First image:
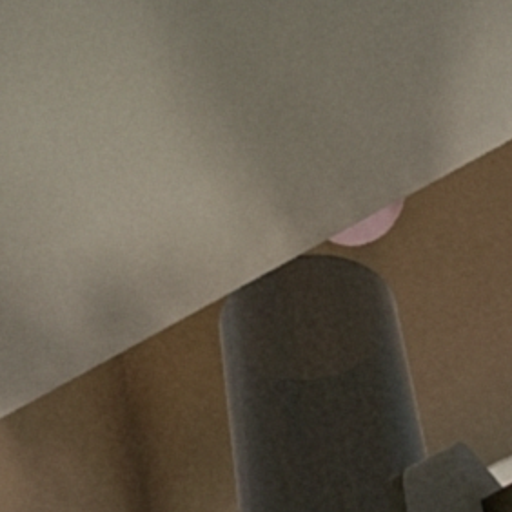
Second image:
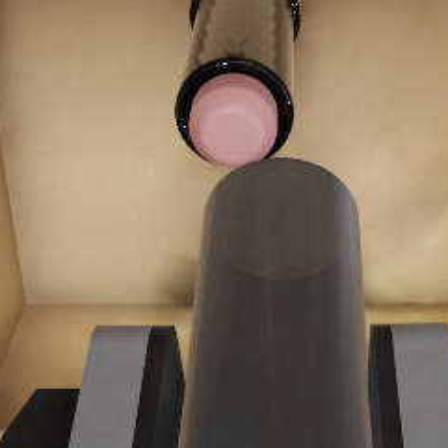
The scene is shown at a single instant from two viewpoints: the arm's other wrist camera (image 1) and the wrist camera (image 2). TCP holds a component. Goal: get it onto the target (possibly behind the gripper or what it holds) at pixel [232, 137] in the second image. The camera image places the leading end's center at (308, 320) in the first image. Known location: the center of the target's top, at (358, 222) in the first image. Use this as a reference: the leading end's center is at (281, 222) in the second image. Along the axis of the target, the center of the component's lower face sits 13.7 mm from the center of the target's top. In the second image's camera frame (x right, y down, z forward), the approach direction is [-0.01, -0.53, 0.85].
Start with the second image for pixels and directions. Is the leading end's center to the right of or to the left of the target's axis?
Right
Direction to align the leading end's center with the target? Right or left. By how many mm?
Left, 7 mm
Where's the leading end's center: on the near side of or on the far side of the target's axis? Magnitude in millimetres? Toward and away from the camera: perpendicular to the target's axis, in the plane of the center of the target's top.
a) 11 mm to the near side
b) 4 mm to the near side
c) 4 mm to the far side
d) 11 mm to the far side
c
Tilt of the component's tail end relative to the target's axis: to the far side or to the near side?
Far side
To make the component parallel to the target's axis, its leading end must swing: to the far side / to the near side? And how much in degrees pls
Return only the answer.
Far side, 7°
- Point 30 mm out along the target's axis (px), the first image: (412, 441)
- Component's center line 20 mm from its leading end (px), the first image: (331, 465)
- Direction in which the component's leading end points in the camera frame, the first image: [-0.16, -0.74, 0.66]
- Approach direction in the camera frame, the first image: [-0.20, -0.80, 0.56]
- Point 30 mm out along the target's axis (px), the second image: (221, 259)
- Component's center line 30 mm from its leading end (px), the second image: (276, 405)
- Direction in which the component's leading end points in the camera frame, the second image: [0.01, -0.63, 0.78]
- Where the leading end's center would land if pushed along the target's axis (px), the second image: (281, 170)
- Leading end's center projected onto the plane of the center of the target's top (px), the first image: (288, 224)
